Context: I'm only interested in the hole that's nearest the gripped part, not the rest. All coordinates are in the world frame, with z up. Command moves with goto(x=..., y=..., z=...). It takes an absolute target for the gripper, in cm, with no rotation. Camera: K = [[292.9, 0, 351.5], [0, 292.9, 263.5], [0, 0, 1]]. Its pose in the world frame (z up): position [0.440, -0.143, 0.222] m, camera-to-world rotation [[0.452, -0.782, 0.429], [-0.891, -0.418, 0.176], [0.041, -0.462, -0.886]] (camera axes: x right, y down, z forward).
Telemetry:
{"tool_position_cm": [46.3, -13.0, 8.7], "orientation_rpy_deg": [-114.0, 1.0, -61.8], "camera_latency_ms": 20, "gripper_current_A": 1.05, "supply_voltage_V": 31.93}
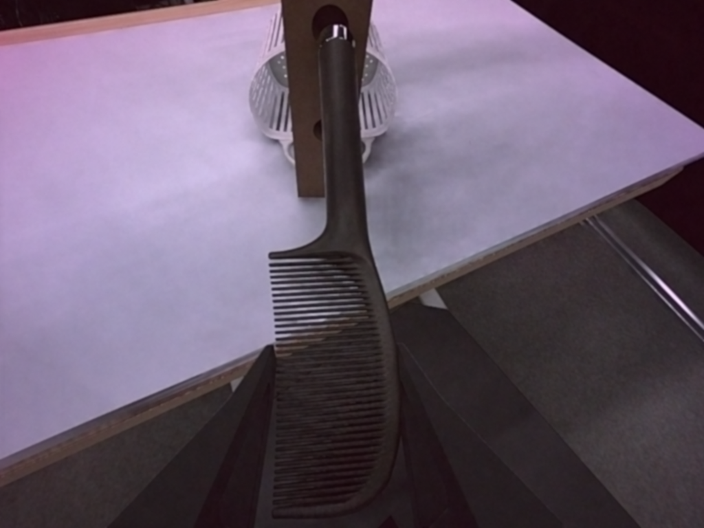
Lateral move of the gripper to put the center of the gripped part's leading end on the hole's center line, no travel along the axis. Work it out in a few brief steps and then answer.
Now at [46.3, -13.0, 8.7]
Move by [-0.1, 0.2, -0.1]
x: 46.3 - 0.1 = 46.2
y: -13.0 + 0.2 = -12.8
z: 8.7 - 0.1 = 8.6
Answer: goto(x=46.2, y=-12.8, z=8.6)
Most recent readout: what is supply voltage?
31.93 V
